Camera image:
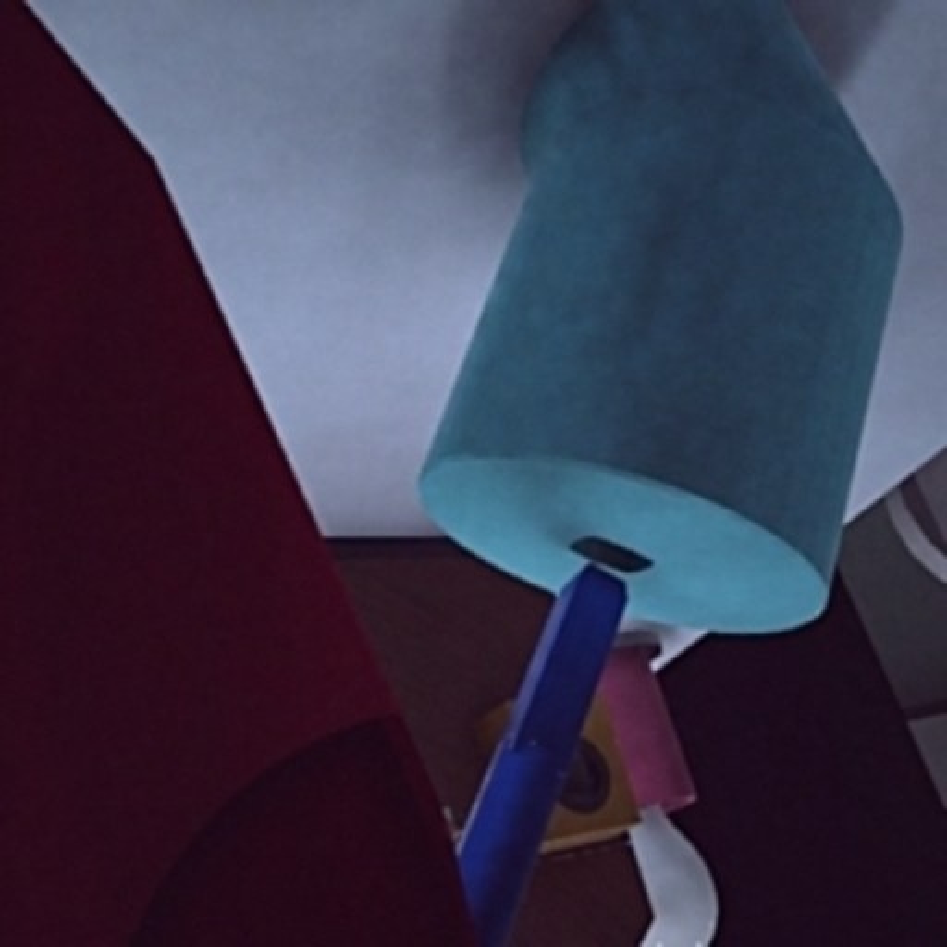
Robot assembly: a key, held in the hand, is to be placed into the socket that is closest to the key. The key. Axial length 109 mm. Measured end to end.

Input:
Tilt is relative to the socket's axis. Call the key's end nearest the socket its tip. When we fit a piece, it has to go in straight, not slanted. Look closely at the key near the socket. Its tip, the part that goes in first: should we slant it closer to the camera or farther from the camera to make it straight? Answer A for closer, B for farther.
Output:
A
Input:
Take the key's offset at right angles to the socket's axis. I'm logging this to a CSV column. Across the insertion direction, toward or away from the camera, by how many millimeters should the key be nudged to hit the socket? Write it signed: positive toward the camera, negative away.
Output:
2
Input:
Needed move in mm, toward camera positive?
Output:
2 mm
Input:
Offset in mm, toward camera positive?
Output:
-2 mm
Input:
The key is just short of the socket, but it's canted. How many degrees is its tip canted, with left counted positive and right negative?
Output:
-3.4°
